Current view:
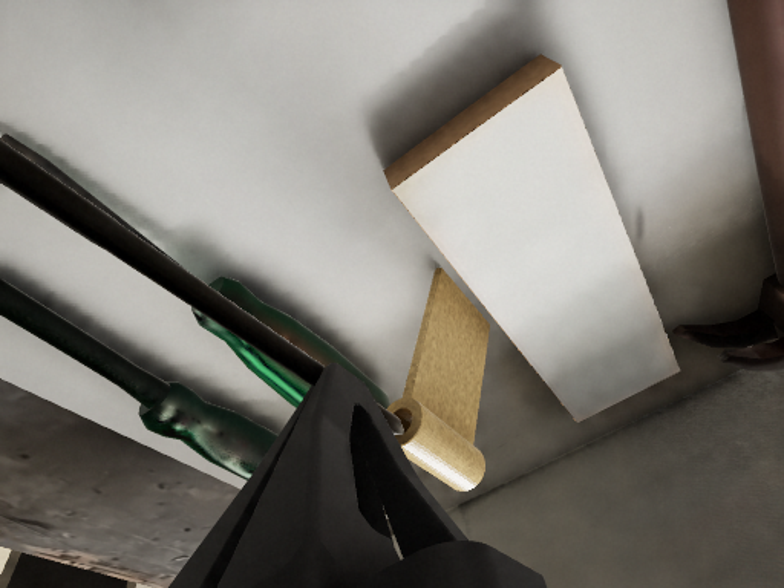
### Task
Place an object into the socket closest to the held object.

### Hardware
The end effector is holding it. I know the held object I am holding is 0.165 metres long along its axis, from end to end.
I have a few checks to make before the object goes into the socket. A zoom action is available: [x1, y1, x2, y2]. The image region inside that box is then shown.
[340, 360, 500, 520]
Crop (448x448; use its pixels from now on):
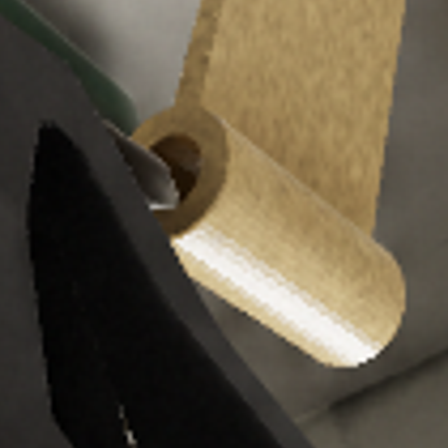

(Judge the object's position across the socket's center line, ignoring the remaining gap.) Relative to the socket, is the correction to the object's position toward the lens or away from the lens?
Away from the lens

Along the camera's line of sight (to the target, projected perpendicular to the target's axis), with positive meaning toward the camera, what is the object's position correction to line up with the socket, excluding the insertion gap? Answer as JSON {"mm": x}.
{"mm": -4.6}

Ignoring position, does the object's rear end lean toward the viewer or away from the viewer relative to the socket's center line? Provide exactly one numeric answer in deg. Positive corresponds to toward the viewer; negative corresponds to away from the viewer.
-5.7
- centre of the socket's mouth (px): (168,171)
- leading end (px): (172,201)
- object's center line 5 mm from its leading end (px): (145,183)
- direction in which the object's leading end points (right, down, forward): [0.64, 0.58, 0.51]
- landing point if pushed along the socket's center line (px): (179,206)
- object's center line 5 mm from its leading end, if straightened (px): (148,184)
